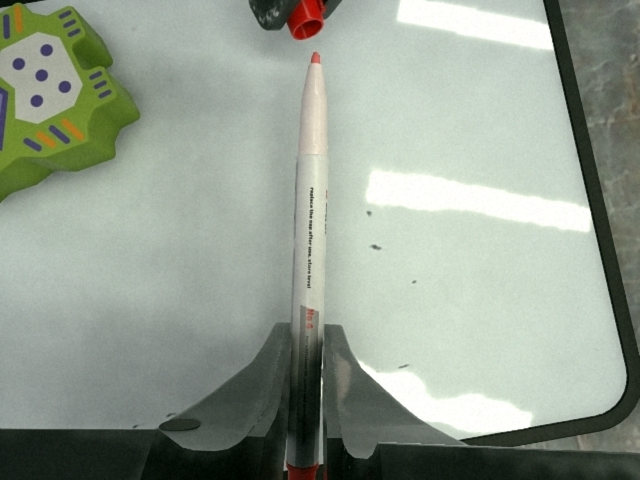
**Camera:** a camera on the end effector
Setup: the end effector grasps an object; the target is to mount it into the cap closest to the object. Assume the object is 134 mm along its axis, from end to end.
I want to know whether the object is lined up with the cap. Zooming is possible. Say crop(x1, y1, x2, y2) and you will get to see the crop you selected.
crop(250, 0, 410, 160)
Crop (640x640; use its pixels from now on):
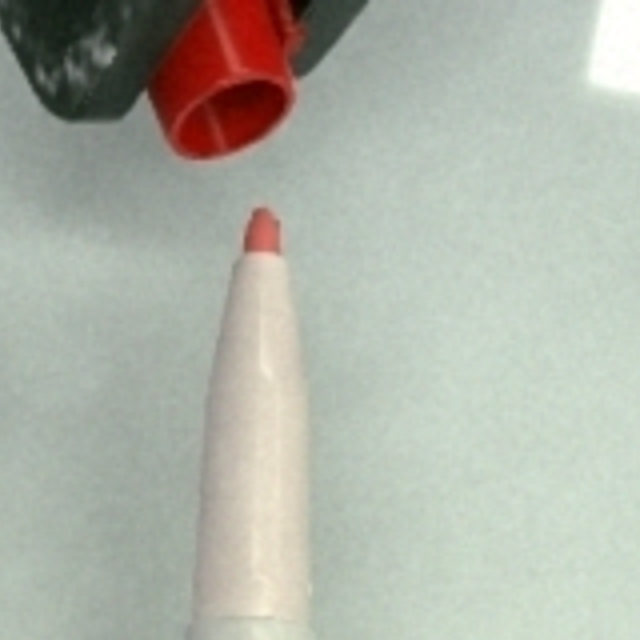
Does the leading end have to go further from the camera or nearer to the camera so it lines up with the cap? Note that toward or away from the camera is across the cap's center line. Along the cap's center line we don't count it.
nearer
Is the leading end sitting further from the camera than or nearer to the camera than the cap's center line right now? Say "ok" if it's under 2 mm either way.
further
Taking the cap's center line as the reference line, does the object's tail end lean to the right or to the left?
left
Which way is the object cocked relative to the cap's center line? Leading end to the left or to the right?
right
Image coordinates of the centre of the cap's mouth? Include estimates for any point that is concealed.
[232, 118]
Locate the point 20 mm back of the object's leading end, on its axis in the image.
[255, 465]
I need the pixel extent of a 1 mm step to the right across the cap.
13.4
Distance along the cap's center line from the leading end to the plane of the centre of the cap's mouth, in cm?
0.56 cm
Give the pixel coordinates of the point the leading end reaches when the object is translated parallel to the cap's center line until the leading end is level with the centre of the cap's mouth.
[238, 143]
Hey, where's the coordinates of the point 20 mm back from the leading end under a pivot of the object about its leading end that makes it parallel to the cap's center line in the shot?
[354, 445]
